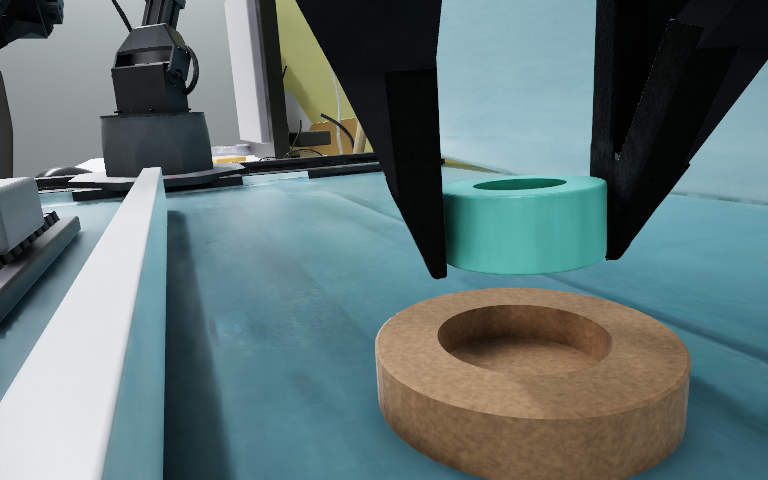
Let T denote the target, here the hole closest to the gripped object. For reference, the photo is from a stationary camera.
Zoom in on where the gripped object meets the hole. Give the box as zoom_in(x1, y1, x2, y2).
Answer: zoom_in(350, 120, 700, 470)
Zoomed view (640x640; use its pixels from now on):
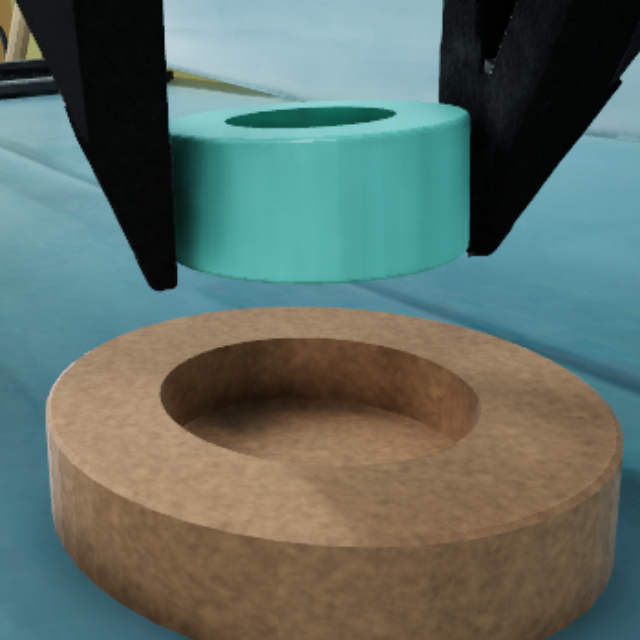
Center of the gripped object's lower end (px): [311, 244]
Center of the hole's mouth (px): [313, 392]
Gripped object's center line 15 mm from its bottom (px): [309, 144]
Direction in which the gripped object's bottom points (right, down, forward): [0.08, 0.97, 0.21]
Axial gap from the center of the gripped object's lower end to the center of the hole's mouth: 22 mm
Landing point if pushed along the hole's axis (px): [311, 385]
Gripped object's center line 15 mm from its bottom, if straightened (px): [312, 144]
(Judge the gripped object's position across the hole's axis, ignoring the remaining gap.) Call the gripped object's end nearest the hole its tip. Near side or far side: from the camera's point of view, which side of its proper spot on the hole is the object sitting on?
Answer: Far side
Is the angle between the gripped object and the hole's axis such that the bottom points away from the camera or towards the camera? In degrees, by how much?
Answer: Towards, 1 degree
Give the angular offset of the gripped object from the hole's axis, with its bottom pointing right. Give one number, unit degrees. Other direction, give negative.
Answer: 1
